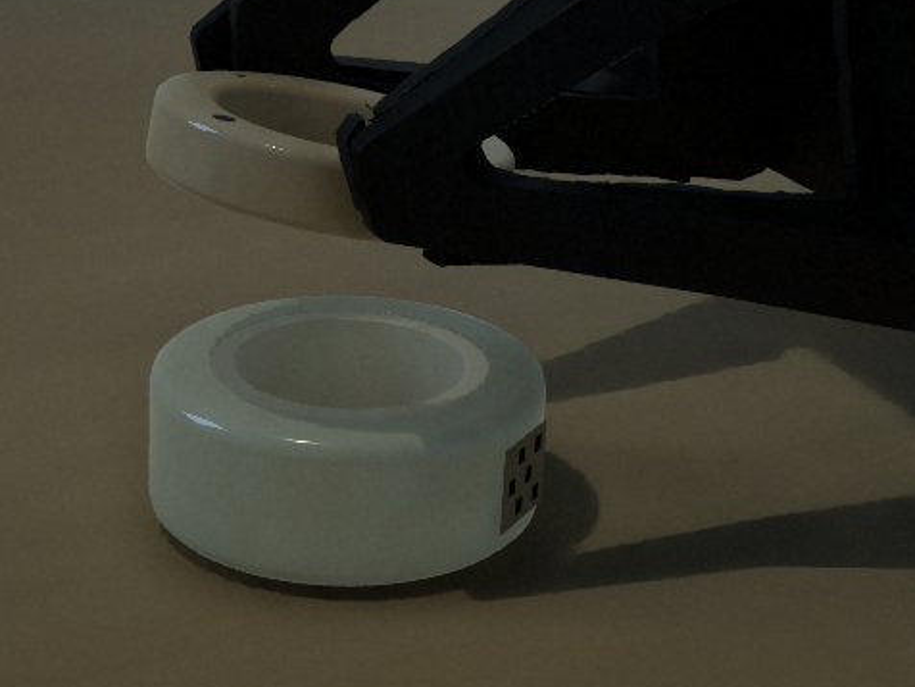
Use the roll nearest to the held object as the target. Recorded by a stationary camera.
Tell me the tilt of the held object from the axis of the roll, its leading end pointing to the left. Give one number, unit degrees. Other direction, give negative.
9
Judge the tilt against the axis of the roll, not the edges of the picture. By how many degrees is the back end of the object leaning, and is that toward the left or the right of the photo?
9°, toward the right.
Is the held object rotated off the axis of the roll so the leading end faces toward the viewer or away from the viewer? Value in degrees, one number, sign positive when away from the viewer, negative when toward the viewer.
-4
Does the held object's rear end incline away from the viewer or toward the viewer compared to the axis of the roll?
away
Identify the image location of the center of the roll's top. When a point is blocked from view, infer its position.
(351, 361)
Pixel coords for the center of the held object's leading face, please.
(325, 190)
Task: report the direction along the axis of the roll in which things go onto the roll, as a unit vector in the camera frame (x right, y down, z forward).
[-0.09, 0.94, 0.32]
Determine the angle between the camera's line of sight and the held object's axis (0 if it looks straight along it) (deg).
76
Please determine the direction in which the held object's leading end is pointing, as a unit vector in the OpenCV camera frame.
[-0.23, 0.95, 0.22]
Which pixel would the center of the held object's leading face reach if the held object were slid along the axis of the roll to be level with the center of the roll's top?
(319, 366)
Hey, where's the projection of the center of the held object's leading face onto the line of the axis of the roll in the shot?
(358, 186)
